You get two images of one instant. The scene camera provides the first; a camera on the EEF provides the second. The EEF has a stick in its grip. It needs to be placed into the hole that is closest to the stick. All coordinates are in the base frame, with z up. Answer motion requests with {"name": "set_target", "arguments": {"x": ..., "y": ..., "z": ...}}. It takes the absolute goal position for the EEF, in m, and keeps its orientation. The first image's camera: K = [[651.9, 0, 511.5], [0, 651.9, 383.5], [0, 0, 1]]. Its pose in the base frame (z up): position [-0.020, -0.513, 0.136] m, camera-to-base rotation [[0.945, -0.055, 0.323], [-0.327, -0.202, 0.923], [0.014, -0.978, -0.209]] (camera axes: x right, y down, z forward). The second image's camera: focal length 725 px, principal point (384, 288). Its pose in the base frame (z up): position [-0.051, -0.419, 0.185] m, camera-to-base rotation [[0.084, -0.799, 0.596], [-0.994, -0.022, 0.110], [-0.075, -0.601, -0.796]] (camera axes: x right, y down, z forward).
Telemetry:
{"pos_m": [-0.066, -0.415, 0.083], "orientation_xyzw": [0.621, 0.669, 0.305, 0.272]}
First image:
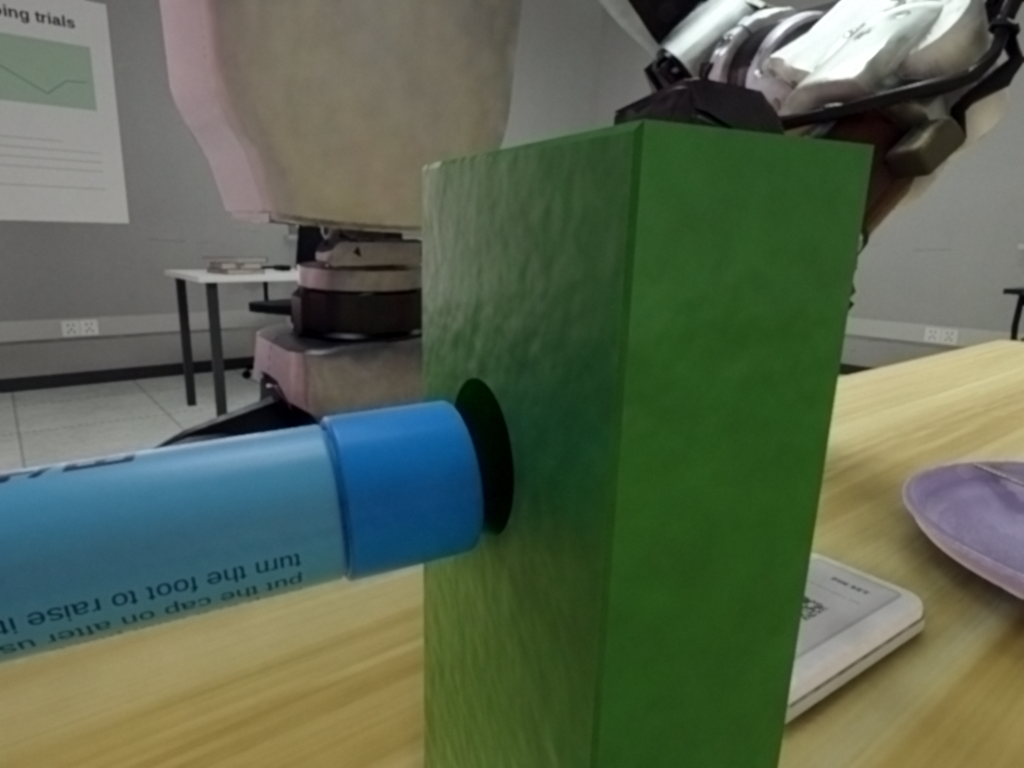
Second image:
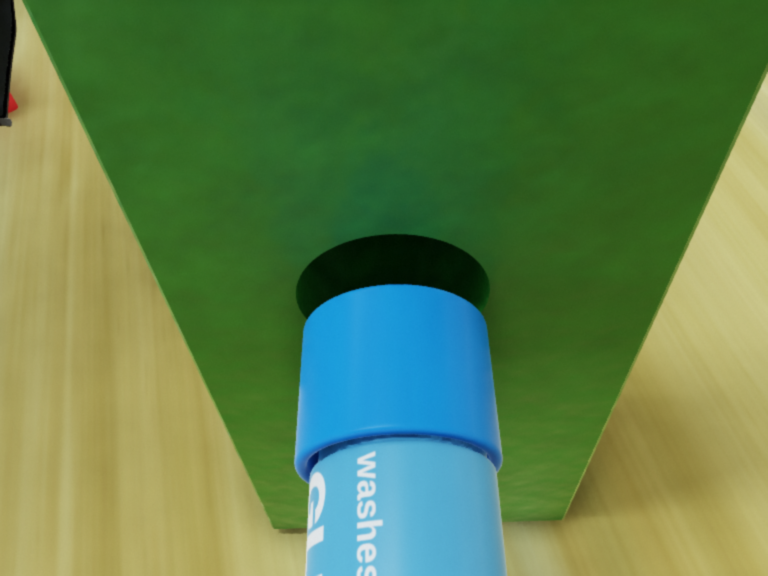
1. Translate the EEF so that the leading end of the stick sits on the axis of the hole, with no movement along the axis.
{"name": "set_target", "arguments": {"x": -0.066, "y": -0.415, "z": 0.086}}
